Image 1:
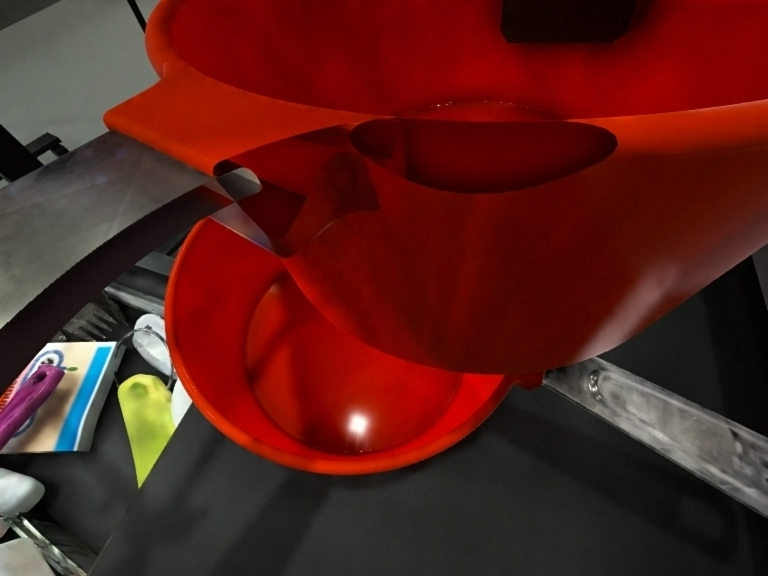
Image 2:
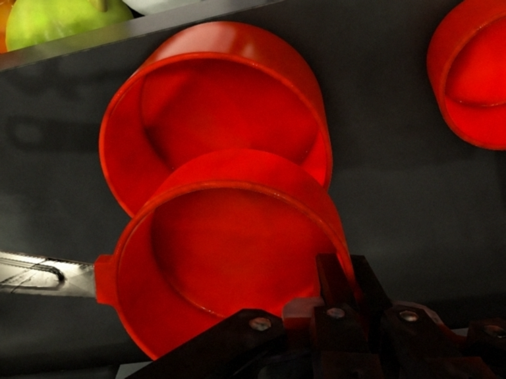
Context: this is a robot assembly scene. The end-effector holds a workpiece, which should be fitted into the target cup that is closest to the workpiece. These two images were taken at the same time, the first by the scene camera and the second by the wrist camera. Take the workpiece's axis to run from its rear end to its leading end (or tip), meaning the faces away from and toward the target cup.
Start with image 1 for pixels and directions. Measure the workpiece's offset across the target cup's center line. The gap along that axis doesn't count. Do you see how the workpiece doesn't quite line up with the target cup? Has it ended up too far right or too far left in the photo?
It's ended up too far right.
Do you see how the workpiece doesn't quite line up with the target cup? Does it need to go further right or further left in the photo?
It needs to go further left.
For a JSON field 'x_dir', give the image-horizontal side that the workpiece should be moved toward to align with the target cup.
left
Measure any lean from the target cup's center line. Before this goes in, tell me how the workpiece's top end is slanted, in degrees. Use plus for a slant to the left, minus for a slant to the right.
+10°
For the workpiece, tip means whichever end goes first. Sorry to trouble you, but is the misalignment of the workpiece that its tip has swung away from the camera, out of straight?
No
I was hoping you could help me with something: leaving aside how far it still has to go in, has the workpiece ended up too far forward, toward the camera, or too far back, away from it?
back
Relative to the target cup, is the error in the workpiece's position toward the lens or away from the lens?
Away from the lens
